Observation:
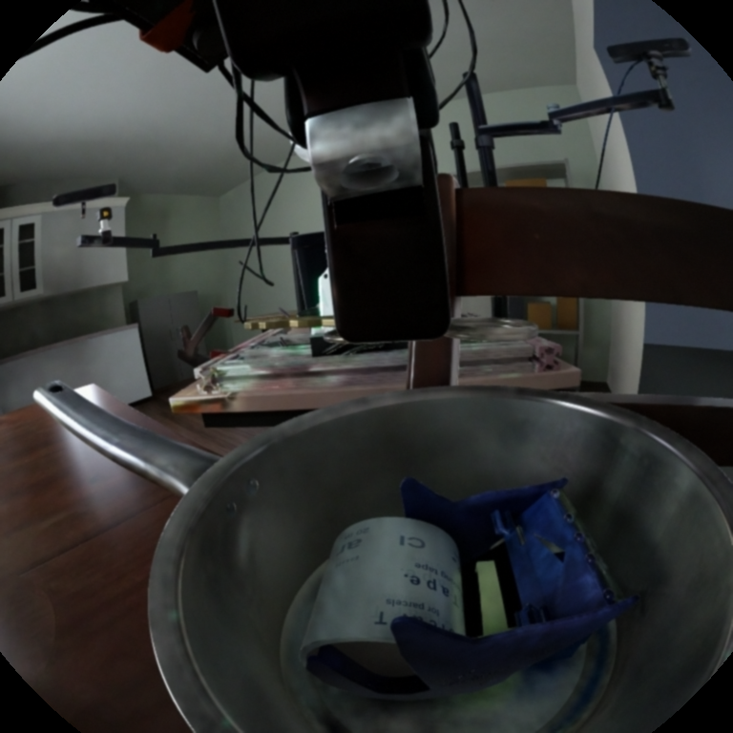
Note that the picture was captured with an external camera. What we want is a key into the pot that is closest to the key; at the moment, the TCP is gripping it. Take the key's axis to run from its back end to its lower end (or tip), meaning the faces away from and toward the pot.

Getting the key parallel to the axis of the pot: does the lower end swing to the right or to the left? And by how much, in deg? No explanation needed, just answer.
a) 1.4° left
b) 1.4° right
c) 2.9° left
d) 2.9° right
d

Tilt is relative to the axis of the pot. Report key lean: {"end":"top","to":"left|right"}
{"end":"top","to":"right"}

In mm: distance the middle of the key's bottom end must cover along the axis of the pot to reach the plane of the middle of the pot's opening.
36 mm

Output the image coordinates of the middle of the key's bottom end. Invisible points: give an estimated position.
(431, 336)

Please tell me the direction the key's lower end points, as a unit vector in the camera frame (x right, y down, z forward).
[0.04, 0.97, 0.24]

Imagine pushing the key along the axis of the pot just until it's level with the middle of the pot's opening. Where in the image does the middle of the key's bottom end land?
(435, 476)

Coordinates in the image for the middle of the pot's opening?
(470, 480)
